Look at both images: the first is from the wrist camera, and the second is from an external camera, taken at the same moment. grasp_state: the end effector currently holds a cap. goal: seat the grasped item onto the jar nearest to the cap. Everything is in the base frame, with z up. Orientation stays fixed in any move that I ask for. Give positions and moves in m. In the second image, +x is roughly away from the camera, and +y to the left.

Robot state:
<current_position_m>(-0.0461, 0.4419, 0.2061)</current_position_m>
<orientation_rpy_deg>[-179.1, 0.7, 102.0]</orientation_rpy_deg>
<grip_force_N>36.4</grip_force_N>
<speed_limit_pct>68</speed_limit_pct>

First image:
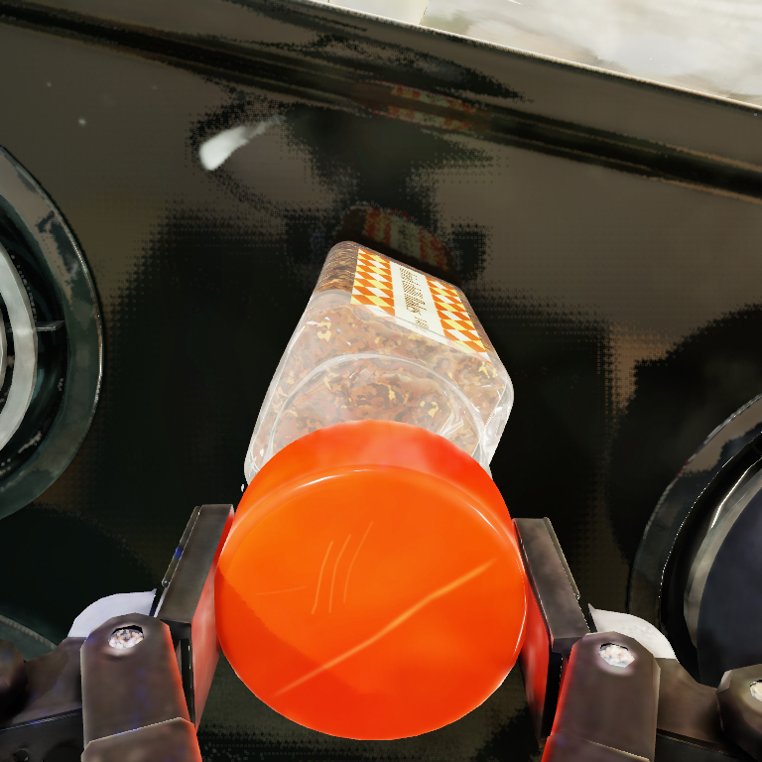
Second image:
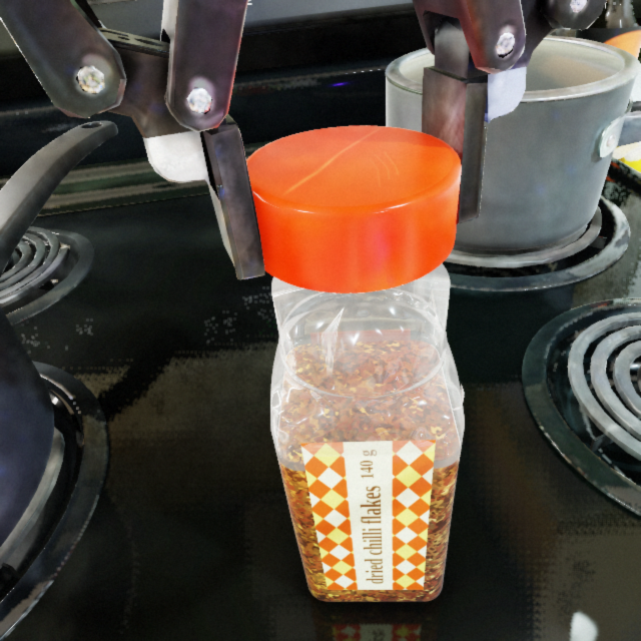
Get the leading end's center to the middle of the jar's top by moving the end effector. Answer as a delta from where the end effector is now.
(-0.0050, -0.0009, -0.0111)
